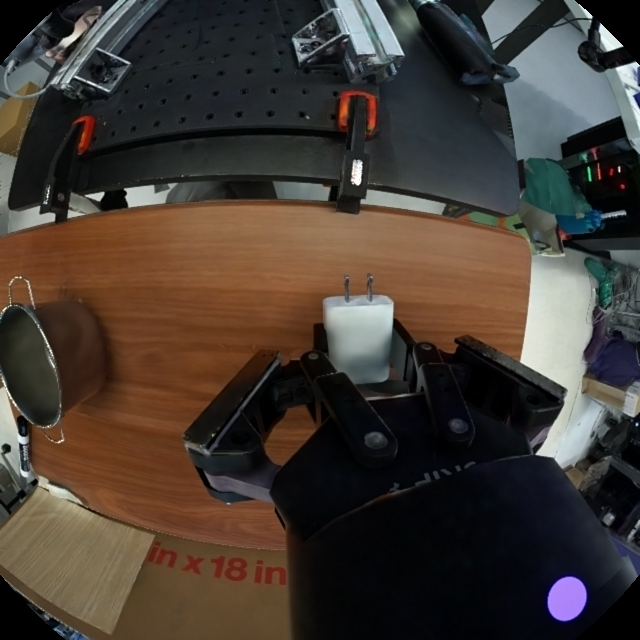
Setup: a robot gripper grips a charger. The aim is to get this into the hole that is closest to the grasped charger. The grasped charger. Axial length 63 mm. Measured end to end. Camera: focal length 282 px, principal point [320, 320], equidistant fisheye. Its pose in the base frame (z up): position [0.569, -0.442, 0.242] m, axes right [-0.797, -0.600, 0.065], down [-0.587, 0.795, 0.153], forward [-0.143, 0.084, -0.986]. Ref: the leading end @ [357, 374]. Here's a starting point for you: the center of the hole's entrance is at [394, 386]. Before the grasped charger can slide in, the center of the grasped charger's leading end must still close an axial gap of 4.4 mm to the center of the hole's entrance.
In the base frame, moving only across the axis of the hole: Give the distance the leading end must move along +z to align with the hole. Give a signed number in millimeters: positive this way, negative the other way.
4.7
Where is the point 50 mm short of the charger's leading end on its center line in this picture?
[357, 295]
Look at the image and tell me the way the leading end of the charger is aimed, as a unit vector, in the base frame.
[-0.63, 0.75, -0.17]
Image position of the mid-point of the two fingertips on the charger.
[354, 334]
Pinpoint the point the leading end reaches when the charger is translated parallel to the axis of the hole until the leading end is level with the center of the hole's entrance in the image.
[356, 381]
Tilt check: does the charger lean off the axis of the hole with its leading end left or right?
Right
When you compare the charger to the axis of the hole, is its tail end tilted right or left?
Left
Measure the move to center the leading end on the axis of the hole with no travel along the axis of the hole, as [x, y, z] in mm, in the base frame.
[-21.1, -12.1, 4.7]
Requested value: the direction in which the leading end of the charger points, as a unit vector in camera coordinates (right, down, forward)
[0.04, 0.94, 0.33]
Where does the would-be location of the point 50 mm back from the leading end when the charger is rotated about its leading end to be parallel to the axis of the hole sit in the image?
[369, 293]
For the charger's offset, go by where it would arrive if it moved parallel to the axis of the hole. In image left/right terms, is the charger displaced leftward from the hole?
Yes
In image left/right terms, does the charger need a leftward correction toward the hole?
No
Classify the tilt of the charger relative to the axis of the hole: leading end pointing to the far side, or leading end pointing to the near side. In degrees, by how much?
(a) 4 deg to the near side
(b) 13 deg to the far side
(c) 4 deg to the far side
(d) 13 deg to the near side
b
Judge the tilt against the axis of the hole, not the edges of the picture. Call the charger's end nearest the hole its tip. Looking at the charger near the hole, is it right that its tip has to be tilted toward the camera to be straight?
Yes
